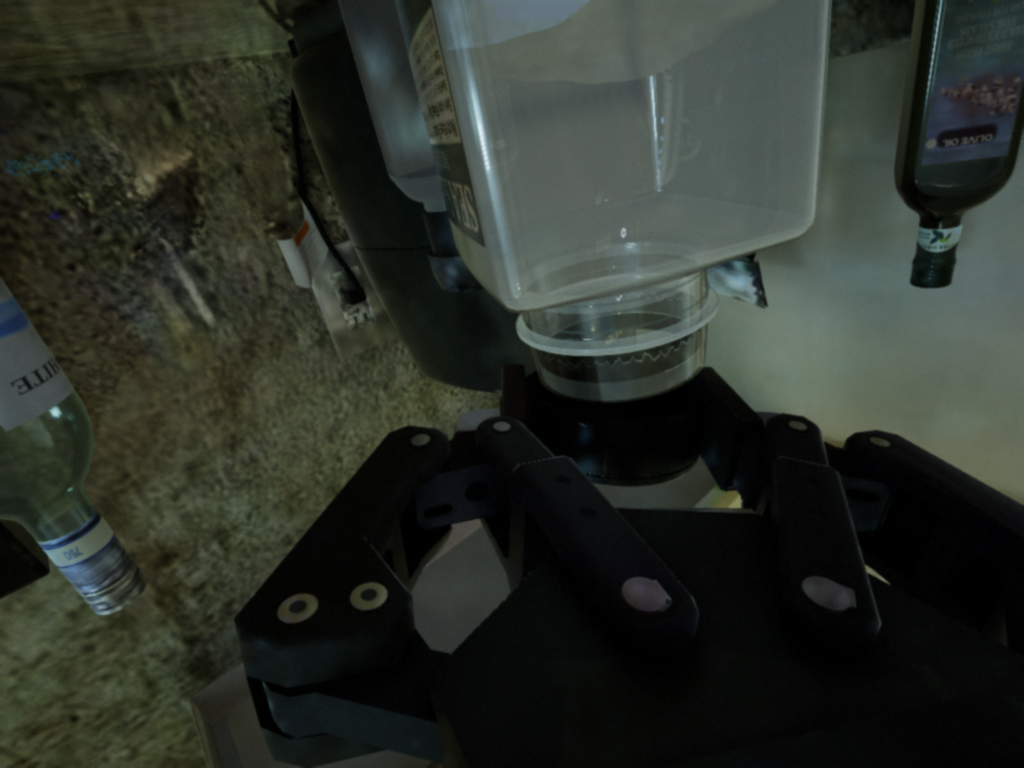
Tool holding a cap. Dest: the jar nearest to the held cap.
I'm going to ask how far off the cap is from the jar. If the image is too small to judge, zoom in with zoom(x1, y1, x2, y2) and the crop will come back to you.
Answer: zoom(360, 230, 750, 620)
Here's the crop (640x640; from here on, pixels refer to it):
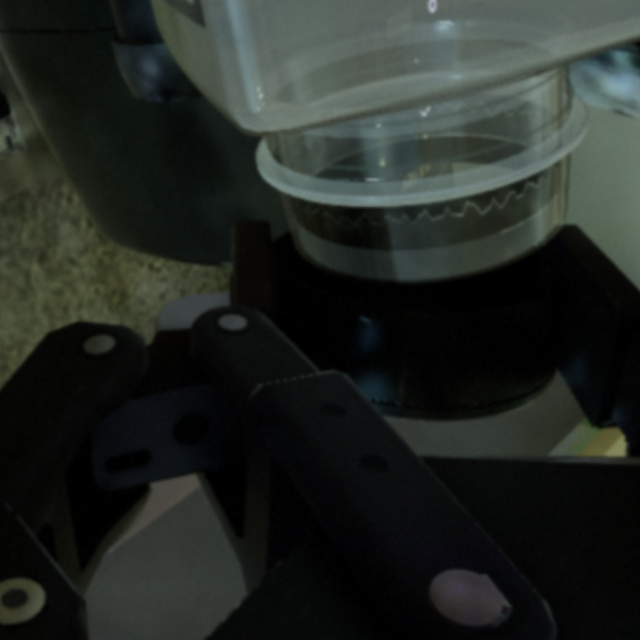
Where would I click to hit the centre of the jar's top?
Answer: (424,214)
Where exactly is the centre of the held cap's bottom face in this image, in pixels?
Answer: (414,257)
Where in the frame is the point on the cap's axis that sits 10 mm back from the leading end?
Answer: (409,307)
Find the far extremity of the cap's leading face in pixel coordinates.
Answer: (405,216)
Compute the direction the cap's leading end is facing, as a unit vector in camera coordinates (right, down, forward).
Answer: [0.02, -0.95, -0.32]
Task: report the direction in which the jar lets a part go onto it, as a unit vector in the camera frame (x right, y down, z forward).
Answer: [-0.20, -0.87, -0.45]
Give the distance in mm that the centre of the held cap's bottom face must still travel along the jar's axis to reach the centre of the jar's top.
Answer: 8.1 mm
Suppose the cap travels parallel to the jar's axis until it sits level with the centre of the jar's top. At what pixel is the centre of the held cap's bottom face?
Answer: (409,218)
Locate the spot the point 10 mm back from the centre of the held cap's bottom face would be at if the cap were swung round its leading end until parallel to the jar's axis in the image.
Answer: (419,302)
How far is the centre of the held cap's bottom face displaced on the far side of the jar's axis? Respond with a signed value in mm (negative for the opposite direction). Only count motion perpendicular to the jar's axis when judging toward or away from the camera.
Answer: -0.8
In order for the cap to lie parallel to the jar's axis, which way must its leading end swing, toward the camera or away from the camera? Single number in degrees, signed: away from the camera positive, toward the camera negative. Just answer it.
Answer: -10
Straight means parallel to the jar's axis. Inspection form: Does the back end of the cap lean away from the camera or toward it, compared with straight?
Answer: The back end leans 10° toward the camera.
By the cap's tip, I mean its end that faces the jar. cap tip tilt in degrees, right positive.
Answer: 11
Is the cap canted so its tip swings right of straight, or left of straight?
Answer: Right
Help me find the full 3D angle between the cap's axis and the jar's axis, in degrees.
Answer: 15
